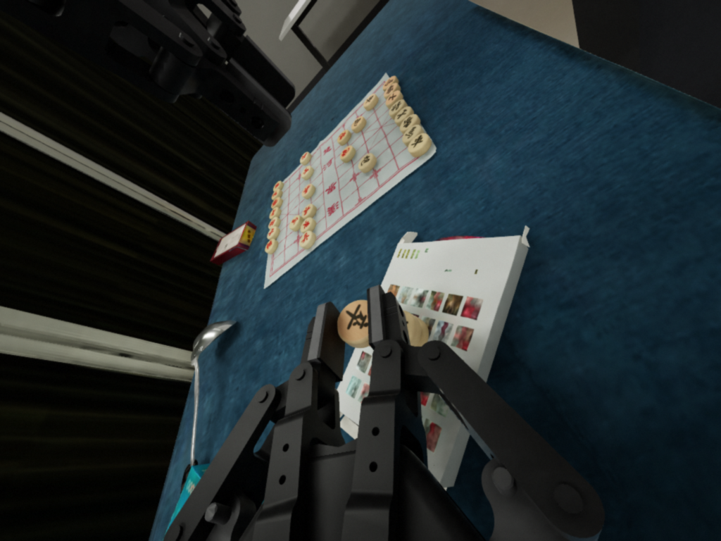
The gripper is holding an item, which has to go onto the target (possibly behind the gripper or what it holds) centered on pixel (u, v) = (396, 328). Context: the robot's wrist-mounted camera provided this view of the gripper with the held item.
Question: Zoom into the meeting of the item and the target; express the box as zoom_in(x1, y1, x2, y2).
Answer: zoom_in(300, 270, 410, 380)
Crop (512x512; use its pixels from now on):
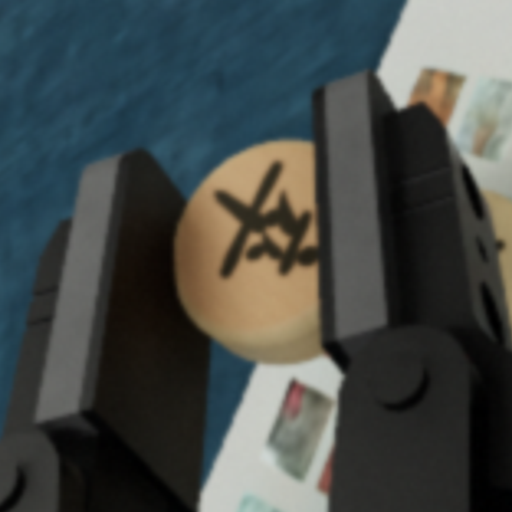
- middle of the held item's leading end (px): (298, 265)
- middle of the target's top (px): (451, 272)
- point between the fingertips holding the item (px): (260, 208)
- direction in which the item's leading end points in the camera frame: [0.42, 0.53, 0.74]
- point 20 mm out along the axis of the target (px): (362, 226)
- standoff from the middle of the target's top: 29 mm
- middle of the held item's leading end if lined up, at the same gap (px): (315, 202)
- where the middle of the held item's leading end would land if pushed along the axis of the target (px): (438, 330)
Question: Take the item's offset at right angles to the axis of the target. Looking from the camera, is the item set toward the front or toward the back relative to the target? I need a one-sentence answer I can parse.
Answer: It is set toward the front.
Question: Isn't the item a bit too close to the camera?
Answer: Yes
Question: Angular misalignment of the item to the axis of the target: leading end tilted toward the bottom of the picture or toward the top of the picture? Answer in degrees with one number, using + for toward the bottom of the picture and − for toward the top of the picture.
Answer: +10
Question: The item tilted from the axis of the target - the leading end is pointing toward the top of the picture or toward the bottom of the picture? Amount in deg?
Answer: 10 degrees down
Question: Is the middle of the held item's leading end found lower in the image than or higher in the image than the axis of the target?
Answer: lower
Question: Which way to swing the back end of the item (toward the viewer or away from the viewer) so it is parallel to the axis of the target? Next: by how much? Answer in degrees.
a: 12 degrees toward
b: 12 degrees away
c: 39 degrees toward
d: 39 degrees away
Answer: b
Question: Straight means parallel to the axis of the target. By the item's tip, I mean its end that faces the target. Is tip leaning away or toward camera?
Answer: away
